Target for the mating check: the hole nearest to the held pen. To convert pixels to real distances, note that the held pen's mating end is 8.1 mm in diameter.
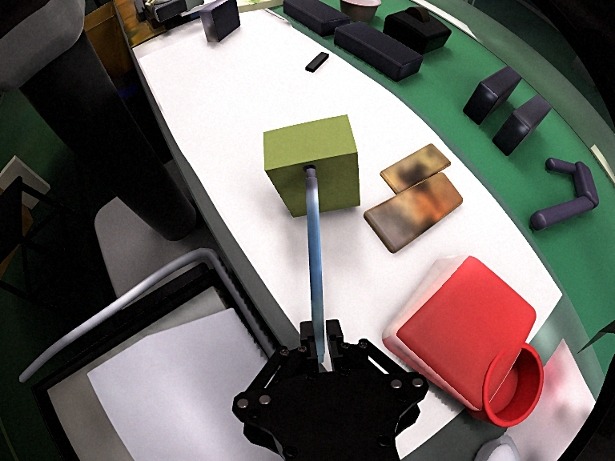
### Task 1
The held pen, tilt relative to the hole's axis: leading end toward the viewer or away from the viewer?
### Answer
Toward
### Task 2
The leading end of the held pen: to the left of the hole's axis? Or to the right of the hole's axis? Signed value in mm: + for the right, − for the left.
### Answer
1
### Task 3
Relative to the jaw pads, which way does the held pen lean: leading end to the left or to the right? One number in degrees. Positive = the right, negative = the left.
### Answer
1
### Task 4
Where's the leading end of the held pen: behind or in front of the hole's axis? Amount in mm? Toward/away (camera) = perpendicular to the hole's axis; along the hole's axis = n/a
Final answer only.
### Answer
In front, 3 mm
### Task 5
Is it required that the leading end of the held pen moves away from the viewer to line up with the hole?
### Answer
Yes
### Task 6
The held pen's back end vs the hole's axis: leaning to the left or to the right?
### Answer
Left
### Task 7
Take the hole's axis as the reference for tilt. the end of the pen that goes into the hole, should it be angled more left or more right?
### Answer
left
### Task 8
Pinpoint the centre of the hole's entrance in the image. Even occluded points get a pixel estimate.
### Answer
[309, 168]
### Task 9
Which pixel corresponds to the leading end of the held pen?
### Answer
[310, 169]
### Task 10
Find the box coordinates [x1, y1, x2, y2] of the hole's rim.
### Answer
[303, 164, 315, 172]
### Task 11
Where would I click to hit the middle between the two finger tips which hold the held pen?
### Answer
[319, 325]
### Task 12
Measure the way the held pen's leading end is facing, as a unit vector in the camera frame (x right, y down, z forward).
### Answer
[-0.05, -1.00, 0.05]
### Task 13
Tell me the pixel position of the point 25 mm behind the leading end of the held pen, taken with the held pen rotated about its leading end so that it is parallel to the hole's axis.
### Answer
[315, 202]
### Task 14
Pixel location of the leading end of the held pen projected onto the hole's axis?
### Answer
[310, 171]
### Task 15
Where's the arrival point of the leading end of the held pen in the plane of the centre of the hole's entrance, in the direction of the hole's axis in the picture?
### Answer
[310, 166]
